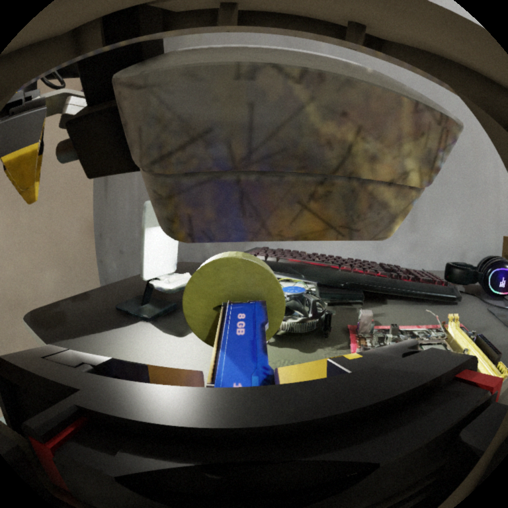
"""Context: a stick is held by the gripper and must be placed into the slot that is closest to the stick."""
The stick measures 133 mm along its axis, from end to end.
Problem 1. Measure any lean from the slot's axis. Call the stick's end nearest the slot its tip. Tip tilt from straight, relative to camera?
10° toward the camera.
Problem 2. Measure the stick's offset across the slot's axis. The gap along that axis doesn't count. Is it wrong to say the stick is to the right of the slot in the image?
No
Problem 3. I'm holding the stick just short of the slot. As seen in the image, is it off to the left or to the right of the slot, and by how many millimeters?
To the right, 8.0 mm
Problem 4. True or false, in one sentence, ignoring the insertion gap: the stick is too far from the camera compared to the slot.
False, it is not too far from the camera.
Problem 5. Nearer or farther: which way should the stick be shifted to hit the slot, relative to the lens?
Farther
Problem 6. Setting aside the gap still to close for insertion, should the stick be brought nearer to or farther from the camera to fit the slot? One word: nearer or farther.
farther
